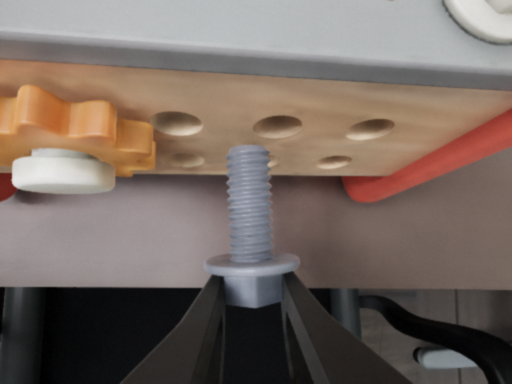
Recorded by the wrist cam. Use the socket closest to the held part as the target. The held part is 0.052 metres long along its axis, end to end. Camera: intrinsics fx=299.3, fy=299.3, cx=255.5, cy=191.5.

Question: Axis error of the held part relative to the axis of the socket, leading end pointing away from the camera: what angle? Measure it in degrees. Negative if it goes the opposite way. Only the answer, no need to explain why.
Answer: -12

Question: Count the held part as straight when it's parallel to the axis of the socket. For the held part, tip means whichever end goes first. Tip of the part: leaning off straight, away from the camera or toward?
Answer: Toward

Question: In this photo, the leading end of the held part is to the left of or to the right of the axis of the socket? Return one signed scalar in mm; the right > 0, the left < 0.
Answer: -10.5

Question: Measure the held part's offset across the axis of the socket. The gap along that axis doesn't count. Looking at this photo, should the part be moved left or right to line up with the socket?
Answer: It should be moved right.

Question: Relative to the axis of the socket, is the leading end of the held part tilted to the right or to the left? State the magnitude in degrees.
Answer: Right, 1 degree

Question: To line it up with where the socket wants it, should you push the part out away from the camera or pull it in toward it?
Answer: Pull in

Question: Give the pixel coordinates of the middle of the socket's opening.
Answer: (277, 127)

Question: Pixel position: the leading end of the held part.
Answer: (249, 148)

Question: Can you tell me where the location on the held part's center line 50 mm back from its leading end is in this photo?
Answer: (254, 291)

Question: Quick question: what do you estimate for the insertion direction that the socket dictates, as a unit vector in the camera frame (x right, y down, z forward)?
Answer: [-0.04, -0.97, 0.26]

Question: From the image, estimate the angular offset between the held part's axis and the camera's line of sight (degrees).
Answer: 79 degrees

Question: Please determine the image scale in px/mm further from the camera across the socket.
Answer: 1.3

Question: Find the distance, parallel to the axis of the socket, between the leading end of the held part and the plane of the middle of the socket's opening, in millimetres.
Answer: 6.9 mm

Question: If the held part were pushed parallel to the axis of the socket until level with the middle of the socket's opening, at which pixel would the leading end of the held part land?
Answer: (248, 130)

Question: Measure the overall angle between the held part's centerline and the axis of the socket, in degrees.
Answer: 12 degrees
